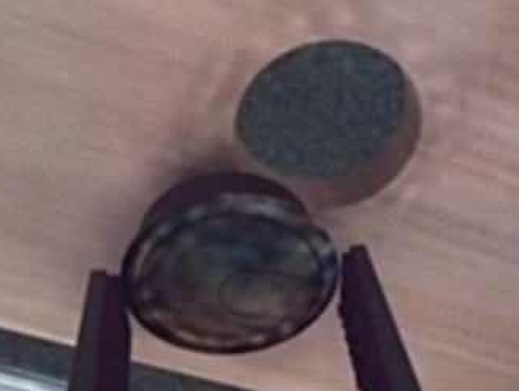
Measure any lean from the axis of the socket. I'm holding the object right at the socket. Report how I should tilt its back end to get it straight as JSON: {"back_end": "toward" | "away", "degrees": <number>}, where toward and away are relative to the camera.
{"back_end": "toward", "degrees": 6}
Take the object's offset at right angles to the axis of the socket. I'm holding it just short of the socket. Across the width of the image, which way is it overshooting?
To the left.
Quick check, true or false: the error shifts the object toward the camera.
False
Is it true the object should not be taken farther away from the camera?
Yes
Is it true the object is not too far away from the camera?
No
